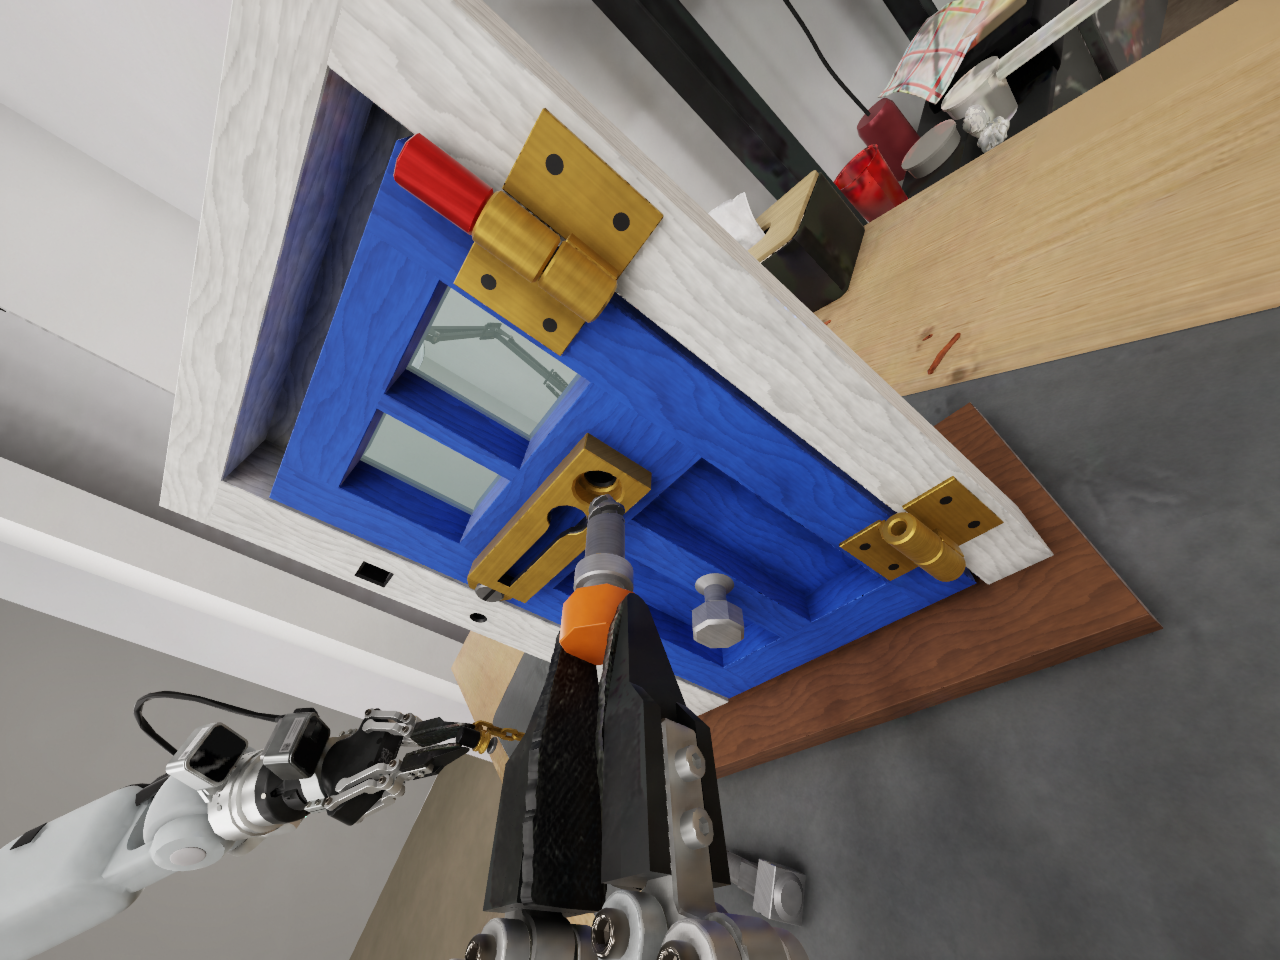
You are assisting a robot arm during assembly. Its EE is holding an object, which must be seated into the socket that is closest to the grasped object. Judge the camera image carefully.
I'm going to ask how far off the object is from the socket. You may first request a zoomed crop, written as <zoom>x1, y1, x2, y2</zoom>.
<zoom>490, 400, 730, 640</zoom>
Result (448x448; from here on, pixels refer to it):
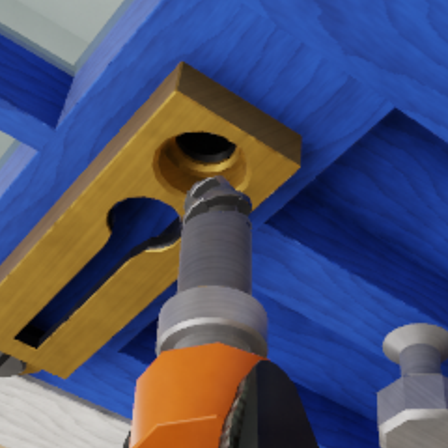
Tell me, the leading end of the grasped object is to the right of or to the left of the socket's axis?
right
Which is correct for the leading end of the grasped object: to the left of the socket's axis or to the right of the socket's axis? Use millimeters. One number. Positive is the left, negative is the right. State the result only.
-3.5
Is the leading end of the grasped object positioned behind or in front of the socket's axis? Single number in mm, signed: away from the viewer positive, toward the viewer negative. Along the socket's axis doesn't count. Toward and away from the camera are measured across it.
-9.4
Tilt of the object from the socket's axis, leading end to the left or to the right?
left
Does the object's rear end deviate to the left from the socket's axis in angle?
no
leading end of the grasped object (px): (219, 178)
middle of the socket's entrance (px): (202, 167)
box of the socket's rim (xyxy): [157, 133, 246, 199]
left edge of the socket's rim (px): (157, 161)
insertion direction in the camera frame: [0.05, -0.66, 0.75]
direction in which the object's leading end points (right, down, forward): [-0.02, -0.68, 0.74]
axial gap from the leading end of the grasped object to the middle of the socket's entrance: 12.2 mm
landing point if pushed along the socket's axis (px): (225, 135)
